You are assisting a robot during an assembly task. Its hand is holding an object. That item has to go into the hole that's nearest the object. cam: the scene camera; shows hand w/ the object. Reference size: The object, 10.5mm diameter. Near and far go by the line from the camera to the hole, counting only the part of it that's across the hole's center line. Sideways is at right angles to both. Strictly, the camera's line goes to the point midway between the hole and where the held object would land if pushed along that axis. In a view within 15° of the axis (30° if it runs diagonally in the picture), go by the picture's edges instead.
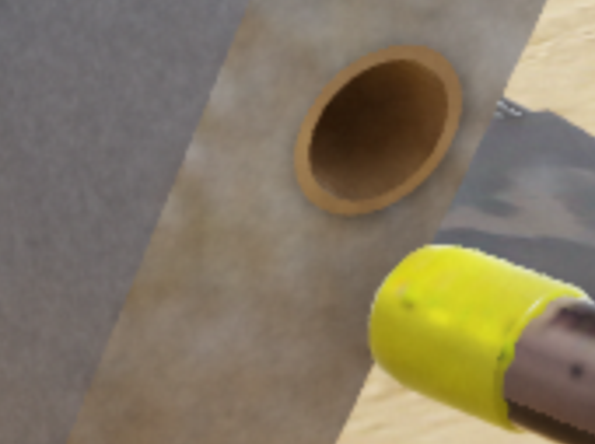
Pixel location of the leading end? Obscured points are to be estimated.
[405, 306]

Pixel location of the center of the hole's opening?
[378, 131]

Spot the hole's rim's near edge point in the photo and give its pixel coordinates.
[331, 97]

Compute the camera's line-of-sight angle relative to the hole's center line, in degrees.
47°

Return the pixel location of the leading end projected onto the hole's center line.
[496, 207]

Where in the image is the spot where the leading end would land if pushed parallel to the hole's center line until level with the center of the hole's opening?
[295, 224]

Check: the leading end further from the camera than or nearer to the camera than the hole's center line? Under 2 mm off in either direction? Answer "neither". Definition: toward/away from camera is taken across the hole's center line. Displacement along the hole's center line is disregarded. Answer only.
neither

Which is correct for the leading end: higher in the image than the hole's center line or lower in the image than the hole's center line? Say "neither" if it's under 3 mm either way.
Lower

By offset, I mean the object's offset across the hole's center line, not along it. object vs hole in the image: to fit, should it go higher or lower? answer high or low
high

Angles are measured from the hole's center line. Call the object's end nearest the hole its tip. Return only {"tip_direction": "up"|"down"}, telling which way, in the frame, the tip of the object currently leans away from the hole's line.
{"tip_direction": "down"}

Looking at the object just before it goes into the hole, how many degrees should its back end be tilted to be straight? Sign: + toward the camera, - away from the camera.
+6°
